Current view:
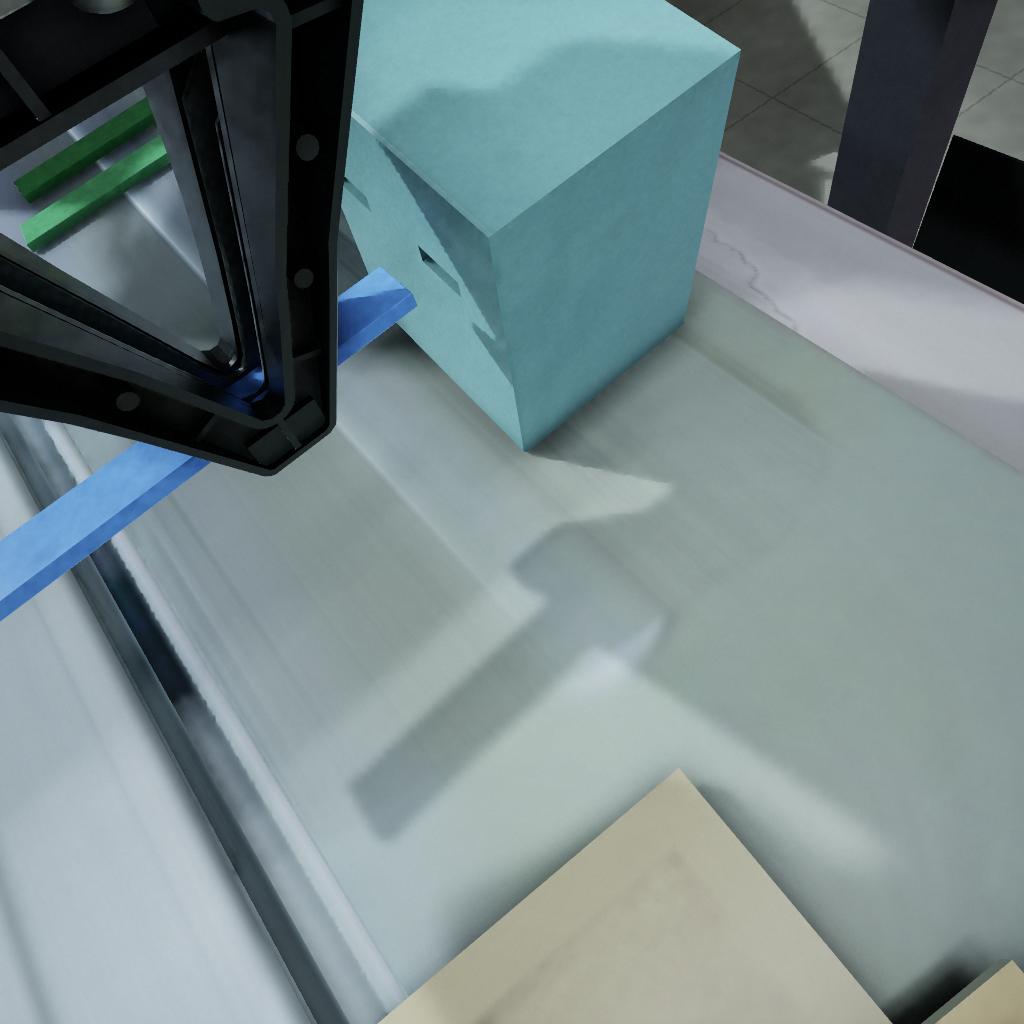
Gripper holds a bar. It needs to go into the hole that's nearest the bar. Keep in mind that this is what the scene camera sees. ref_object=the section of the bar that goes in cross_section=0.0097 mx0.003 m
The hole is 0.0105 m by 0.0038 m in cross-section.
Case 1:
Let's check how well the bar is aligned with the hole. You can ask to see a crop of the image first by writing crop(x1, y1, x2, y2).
crop(300, 150, 490, 340)
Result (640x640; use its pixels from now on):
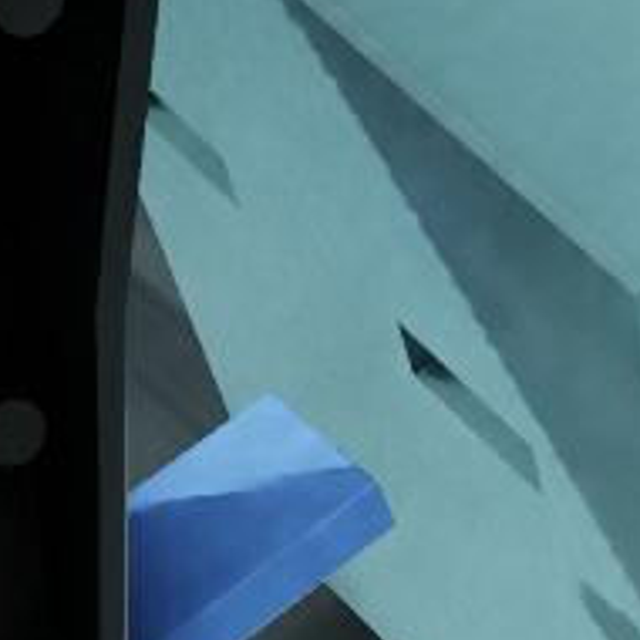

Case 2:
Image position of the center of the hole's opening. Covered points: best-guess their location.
(470, 409)

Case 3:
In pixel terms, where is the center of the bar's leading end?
(335, 456)

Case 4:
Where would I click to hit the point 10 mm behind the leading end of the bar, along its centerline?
(167, 579)

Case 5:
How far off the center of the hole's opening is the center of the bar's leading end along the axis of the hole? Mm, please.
7.2 mm

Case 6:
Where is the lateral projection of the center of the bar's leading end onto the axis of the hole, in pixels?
(355, 495)

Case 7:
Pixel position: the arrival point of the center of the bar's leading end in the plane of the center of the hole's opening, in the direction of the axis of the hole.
(452, 370)

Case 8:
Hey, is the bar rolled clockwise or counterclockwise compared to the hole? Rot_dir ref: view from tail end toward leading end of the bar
counterclockwise

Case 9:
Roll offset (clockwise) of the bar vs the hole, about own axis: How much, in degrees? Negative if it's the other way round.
-11

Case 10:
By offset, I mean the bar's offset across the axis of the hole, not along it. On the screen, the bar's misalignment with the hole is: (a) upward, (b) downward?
(a) upward

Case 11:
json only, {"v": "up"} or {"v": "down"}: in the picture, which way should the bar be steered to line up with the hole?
{"v": "down"}

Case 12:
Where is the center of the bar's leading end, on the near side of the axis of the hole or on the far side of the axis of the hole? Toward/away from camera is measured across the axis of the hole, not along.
near side

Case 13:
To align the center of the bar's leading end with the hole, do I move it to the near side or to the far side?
far side

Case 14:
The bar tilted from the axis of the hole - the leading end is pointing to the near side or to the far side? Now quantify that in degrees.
far side, 1 degree
